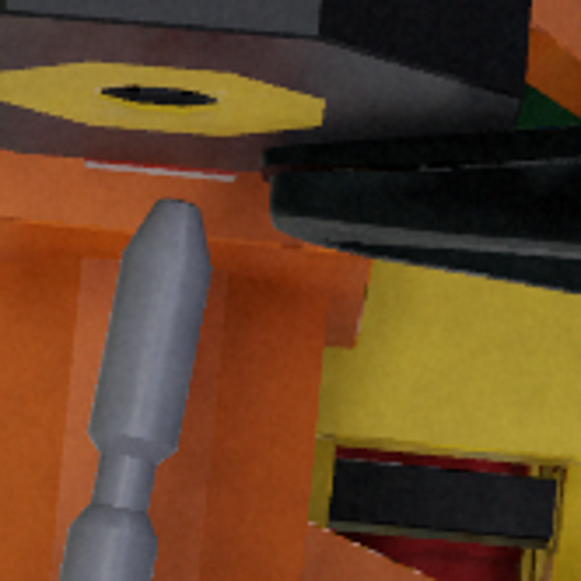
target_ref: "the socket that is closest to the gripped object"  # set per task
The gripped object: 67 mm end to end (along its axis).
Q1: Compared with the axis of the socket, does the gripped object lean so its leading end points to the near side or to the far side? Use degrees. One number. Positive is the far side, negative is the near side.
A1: -1
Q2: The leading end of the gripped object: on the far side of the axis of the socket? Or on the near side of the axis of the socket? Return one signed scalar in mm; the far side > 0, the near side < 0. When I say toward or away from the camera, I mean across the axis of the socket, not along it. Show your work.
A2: Leading end at (178, 201), socket at (159, 98)
Gap along the axis ≈ 8.2 mm
Pushed straight in, it lands at (187, 79)
Its miss has a component of 20.4 px to the near side
Scale that way ≈ 2.9 px/mm
Offset = 20.4 / 2.9 = 7.0 mm
Final answer: -7.0
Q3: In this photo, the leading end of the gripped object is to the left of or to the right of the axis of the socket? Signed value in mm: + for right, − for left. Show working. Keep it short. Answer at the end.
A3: Leading end at (178, 201), socket at (159, 98)
Gap along the axis ≈ 8.2 mm
Pushed straight in, it lands at (187, 79)
Its miss has a component of 26.7 px right
Scale that way ≈ 15.07 px/mm
Offset = 26.7 / 15.07 = 1.8 mm
Final answer: 1.8
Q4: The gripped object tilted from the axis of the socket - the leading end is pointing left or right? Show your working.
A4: Leading end at (178, 201)
20 mm back along its center line: (120, 498)
If it were straight, that would be at (156, 502)
The difference has a component of 35.9 px left
At about 15.32 px/mm, that's 35.9 / 15.32 = 2.3 mm
Its back end leans asin(2.3 / 20) = 7° that way, so its leading end points right
Final answer: right
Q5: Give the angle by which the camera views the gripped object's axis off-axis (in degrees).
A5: 81°
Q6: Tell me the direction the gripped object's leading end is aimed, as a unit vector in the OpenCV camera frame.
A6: [0.18, -0.97, 0.14]
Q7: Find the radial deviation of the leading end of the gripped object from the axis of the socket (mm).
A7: 7.3 mm
